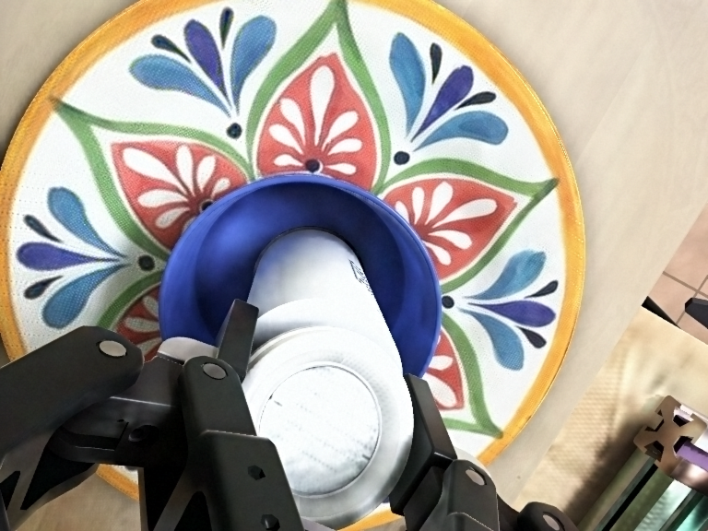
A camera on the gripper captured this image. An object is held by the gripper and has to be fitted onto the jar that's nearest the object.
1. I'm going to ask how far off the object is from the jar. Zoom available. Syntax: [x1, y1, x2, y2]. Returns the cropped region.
[160, 161, 530, 531]
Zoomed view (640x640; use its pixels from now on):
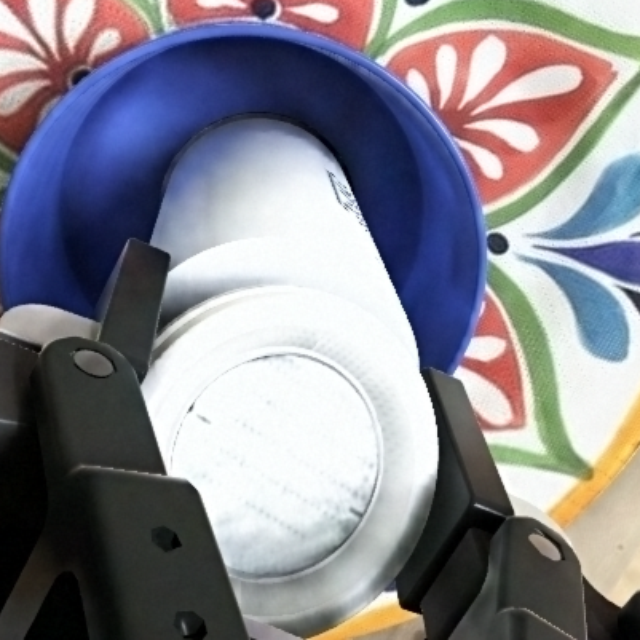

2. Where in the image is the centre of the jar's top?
[268, 384]

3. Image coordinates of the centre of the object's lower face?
[273, 460]

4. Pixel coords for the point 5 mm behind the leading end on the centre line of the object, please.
[282, 467]

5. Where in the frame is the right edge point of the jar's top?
[422, 372]

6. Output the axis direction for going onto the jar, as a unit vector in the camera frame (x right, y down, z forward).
[-0.10, -0.25, 0.96]

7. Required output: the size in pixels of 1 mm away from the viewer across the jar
5.7

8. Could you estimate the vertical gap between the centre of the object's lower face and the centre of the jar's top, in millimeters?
16.6

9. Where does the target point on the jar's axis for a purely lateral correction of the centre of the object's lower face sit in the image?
[271, 437]

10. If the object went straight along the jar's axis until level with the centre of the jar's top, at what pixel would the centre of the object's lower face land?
[269, 405]

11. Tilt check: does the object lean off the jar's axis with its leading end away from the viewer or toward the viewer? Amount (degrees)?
17.1° away

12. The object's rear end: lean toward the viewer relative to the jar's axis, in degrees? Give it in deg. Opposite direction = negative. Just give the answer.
+17.1

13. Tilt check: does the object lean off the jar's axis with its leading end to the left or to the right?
left

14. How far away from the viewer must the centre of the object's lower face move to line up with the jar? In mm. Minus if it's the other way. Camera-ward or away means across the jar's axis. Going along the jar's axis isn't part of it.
-3.7

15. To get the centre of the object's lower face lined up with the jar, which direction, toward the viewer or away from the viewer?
toward
